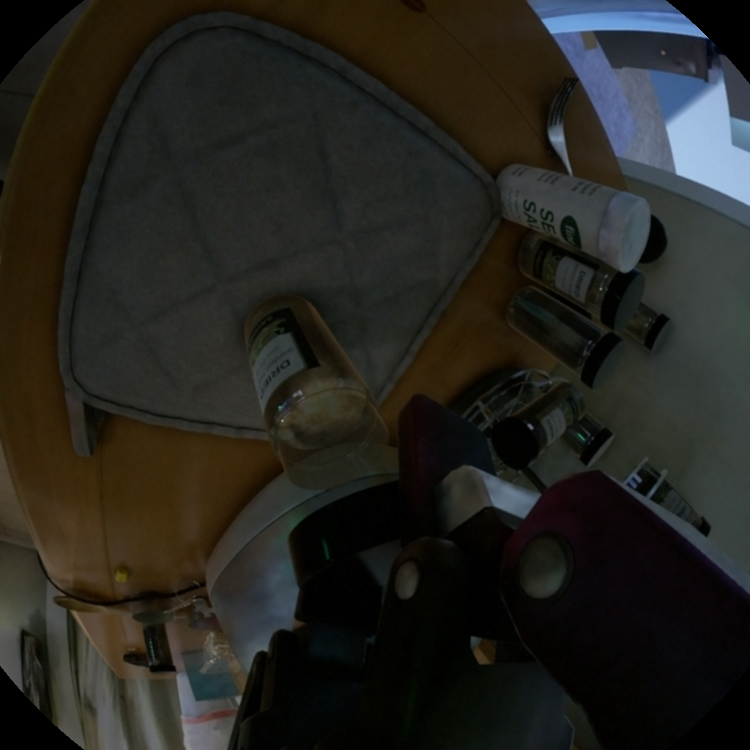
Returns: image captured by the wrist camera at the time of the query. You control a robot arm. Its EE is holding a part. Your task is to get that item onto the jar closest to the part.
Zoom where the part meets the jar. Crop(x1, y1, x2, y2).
crop(170, 330, 540, 700)
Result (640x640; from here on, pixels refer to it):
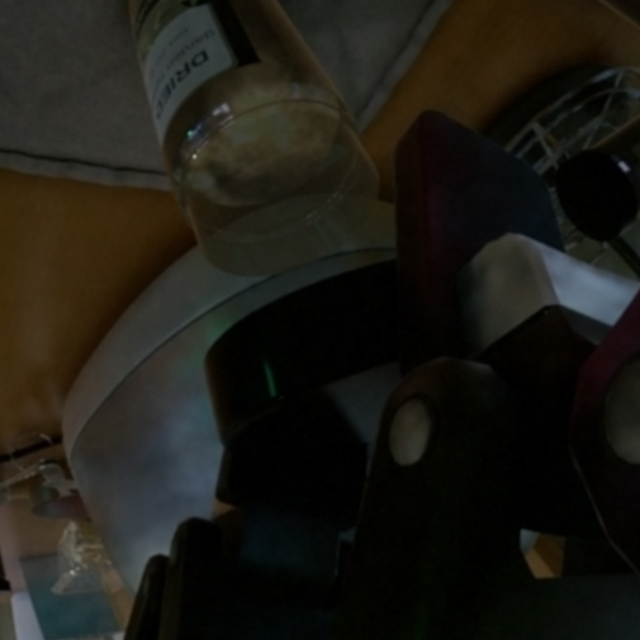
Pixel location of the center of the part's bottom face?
(360, 337)
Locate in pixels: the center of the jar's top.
(292, 217)
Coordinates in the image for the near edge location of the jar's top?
(263, 157)
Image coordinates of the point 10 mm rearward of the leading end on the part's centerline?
(384, 403)
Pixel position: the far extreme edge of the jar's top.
(315, 262)
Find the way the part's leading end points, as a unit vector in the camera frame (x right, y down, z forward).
[-0.30, -0.65, 0.70]
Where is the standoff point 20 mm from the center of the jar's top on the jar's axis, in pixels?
(337, 305)
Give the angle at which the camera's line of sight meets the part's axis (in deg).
70°
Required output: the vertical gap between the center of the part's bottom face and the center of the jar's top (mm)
31 mm
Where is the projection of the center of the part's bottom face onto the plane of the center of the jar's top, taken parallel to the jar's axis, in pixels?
(280, 183)
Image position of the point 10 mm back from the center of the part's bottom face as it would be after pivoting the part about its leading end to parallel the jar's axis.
(394, 398)
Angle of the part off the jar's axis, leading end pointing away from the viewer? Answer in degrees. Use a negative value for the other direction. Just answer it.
-2
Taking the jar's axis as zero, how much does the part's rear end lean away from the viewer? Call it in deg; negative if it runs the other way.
2
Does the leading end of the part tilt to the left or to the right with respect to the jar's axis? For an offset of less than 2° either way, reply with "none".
Right
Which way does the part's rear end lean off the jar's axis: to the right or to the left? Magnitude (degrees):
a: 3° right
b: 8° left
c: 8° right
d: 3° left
b
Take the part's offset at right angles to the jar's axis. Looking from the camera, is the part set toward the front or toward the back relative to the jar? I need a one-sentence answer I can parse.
It is set toward the front.
